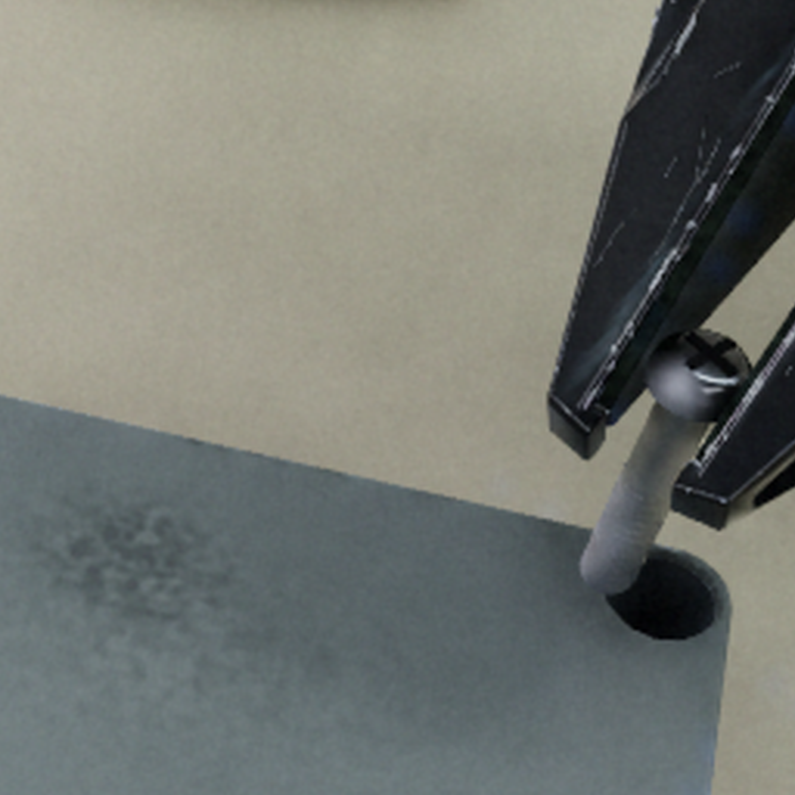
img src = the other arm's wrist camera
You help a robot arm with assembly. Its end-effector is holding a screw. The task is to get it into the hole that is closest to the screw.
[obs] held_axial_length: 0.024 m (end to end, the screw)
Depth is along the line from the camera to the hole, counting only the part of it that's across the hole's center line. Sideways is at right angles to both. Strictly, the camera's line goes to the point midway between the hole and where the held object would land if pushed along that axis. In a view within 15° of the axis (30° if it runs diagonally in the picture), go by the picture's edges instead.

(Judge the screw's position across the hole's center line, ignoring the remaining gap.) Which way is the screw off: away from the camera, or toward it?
toward

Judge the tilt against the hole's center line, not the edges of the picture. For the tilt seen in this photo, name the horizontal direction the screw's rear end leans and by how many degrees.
Right, 3.6°

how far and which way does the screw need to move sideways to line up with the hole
4.4 mm right
